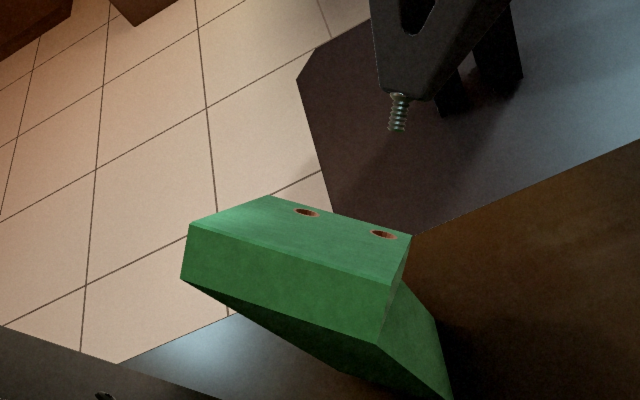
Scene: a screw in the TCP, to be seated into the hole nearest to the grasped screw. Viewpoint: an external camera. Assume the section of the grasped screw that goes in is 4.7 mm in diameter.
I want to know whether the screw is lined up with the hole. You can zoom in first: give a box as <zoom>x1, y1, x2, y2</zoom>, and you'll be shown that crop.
<zoom>290, 80, 500, 290</zoom>
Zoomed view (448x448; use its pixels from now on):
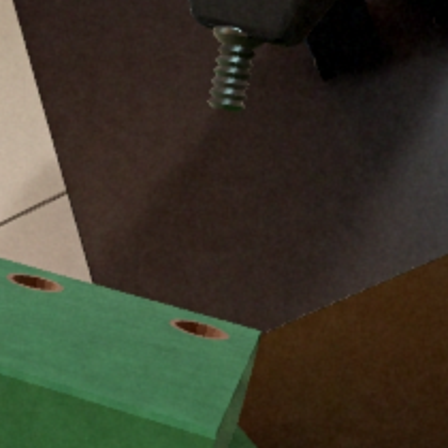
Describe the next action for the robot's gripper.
Swing the screw's tail end 2.9° right, pivoting on its leading end. Move the screw 4 mm right and 2 mm away from the camera. Then push it straight in.
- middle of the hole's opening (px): (199, 329)
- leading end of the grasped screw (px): (225, 109)
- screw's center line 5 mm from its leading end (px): (233, 69)
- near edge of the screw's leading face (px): (225, 109)
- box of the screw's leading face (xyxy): [206, 106, 244, 112]
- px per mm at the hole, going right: 7.7
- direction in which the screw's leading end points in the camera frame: [-0.17, 0.97, 0.16]
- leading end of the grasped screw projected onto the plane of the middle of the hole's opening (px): (171, 325)
